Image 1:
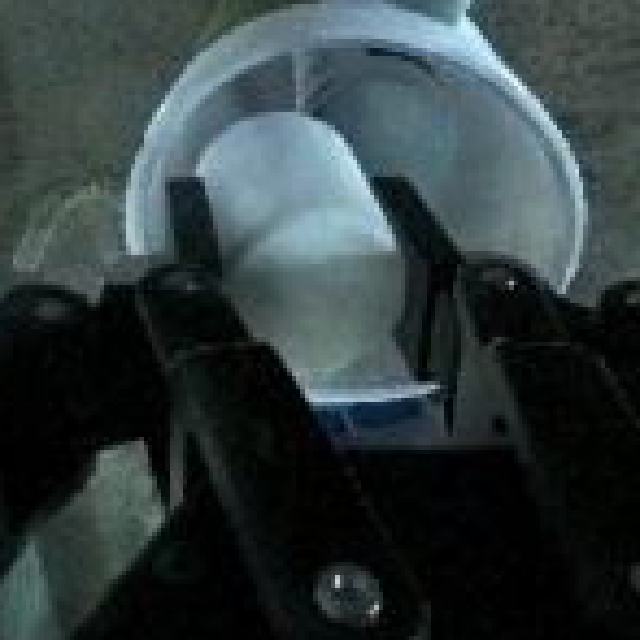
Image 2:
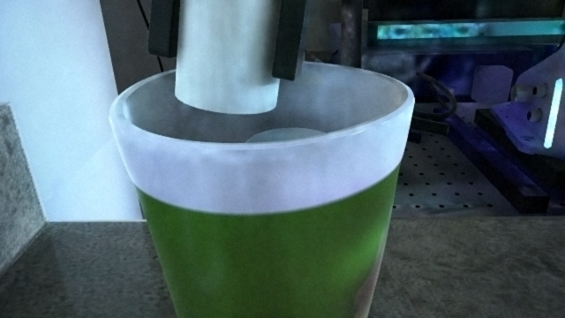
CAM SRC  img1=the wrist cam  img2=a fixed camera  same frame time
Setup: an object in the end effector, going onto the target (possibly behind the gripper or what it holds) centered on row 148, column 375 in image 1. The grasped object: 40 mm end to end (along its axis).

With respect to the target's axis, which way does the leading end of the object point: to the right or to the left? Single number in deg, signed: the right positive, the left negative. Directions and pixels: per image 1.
-10

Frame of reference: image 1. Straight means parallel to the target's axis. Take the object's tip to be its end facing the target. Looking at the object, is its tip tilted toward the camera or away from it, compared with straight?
away

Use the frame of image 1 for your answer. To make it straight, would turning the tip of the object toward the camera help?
Yes

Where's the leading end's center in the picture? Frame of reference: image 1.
[274, 186]

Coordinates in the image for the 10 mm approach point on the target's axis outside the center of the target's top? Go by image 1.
[380, 171]

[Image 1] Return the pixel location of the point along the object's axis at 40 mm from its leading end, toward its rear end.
[310, 299]

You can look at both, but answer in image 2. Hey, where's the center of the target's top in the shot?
[291, 143]

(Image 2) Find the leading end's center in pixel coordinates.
[226, 98]

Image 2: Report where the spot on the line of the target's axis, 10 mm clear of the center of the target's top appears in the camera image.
[291, 116]

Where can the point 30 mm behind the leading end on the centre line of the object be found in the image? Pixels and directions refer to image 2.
[235, 7]

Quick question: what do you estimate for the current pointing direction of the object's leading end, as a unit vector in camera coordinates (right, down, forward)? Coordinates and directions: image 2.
[-0.14, 0.91, 0.39]

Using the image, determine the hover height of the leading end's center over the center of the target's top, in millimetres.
16.6 mm

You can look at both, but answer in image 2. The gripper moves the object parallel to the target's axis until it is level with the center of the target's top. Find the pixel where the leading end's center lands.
[230, 142]

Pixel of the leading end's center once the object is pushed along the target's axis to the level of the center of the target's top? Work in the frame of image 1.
[275, 148]

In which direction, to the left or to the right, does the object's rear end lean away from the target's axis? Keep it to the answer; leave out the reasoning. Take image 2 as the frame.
right

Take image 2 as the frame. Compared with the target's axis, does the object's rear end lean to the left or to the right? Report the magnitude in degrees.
right, 10 deg

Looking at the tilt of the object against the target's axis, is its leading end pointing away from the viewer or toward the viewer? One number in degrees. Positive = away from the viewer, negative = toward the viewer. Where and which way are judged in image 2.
-2
